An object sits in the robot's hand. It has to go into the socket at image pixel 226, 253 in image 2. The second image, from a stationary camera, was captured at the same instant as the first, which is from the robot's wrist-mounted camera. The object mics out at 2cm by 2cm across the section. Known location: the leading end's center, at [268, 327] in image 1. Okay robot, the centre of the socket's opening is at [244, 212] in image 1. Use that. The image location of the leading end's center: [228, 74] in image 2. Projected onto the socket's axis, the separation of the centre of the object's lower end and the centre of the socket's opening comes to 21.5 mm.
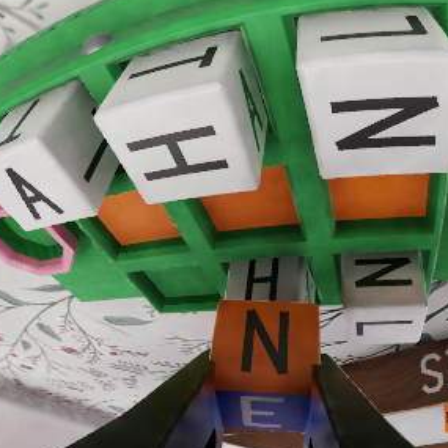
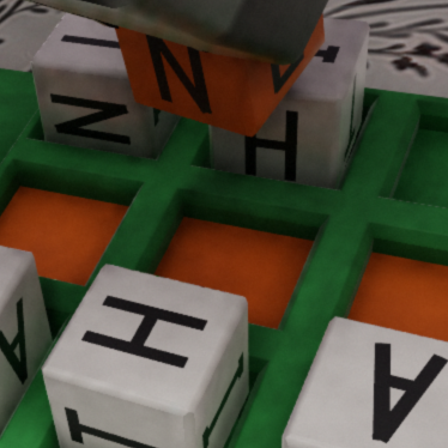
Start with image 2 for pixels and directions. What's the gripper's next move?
Swing the object's rear end 6° to the right and 7° away from the viewer, pivoting on its leading end. Twist it 13° anticlockwise, as seen from its rear end. Shift the object 0.9 mm to the left and 14.1 mm toward the viewer. Then push it straight in.
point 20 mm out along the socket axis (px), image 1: [233, 289]
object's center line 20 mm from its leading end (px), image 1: [262, 413]
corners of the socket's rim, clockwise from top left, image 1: [174, 183], [286, 166], [306, 241], [213, 249]
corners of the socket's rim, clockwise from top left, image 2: [178, 188], [328, 214], [281, 328], [122, 292]
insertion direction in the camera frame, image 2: [0.18, 0.64, 0.75]
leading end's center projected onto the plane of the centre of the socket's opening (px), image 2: [231, 189]
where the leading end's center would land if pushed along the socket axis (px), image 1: [275, 248]

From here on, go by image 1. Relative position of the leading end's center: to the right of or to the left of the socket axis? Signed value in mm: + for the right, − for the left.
8.0

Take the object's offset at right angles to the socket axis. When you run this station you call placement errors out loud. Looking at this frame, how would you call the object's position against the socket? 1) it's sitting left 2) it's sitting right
2
